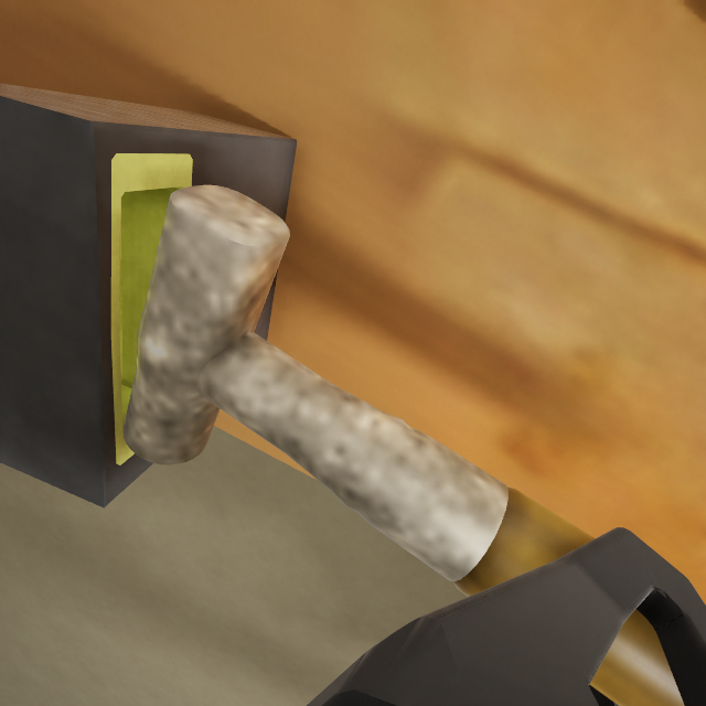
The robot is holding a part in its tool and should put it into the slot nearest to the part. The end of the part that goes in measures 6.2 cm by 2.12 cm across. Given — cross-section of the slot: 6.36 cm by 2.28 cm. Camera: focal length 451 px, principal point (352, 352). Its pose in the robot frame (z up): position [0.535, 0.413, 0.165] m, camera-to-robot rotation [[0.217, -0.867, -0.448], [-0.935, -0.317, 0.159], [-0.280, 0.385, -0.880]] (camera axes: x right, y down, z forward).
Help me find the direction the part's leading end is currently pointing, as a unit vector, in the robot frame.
[0.23, 0.97, -0.07]
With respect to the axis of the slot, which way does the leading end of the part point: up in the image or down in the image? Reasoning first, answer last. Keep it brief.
Leading end at (156, 315)
50 mm back along its center line: (347, 444)
If it were straight, that would be at (372, 391)
The difference has a component of 59.0 px down in the image
At about 4.95 px/mm, that's 59.0 / 4.95 = 11.9 mm
Its back end leans asin(11.9 / 50) = 14° that way, so its leading end points up in the image
Answer: up
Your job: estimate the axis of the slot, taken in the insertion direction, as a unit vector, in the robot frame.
[0.00, 1.00, 0.00]
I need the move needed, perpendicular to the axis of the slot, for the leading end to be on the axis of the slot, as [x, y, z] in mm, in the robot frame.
[-8.0, 0.0, -11.2]
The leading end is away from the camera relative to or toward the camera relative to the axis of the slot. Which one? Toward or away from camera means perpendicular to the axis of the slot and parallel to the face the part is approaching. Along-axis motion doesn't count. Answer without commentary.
toward
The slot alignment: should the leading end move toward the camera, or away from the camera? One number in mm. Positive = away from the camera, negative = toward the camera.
13.8
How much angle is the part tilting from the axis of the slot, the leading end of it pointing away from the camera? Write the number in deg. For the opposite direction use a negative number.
-4
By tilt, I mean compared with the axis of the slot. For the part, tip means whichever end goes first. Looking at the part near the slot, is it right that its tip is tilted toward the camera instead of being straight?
Yes
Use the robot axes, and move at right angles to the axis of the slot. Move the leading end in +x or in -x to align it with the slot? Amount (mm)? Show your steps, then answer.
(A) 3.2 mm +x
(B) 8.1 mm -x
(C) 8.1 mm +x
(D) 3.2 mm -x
Move down in the image ≈ 1.1 mm, along [-0.86, 0.00, 0.52]
Move away from the camera ≈ 13.8 mm, along [-0.52, 0.00, -0.86]
x: 1.1 × -0.86 + 13.8 × -0.52 = -8.1 mm
Answer: B
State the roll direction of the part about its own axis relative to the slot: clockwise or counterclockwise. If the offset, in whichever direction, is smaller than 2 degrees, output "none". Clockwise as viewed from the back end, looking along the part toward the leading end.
counterclockwise
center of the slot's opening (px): (153, 319)
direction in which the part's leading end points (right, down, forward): [-0.84, -0.54, 0.11]
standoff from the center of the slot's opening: 9.4 mm
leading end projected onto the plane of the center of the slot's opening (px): (119, 302)
